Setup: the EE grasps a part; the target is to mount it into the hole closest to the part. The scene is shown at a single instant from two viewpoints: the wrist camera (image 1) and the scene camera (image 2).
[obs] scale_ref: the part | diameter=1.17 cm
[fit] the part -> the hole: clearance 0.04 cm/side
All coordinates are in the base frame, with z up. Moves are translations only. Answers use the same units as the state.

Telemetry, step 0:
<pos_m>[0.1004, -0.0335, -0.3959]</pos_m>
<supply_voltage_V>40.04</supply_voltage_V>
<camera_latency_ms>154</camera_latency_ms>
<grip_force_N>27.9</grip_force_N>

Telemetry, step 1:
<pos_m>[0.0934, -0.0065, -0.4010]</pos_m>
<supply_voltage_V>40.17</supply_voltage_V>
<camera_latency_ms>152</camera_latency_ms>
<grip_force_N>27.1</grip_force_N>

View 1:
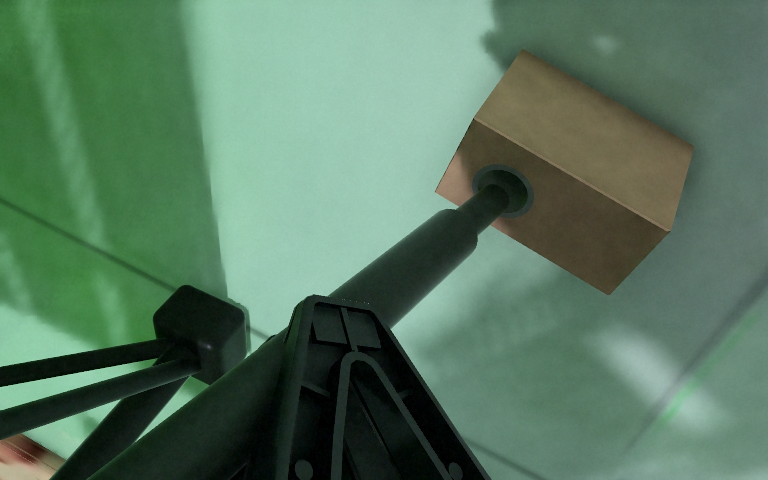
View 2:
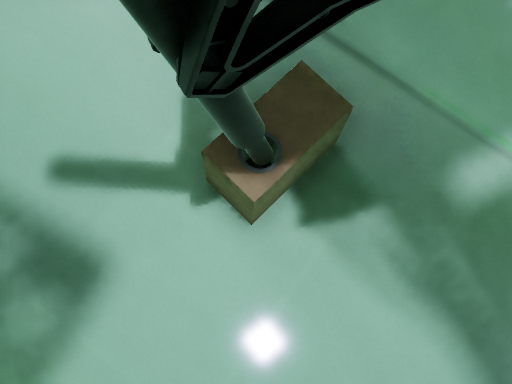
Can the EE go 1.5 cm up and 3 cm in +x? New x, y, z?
[0.1234, -0.0065, -0.3860]

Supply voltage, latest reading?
40.17 V

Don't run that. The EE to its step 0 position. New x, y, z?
[0.1004, -0.0335, -0.3959]
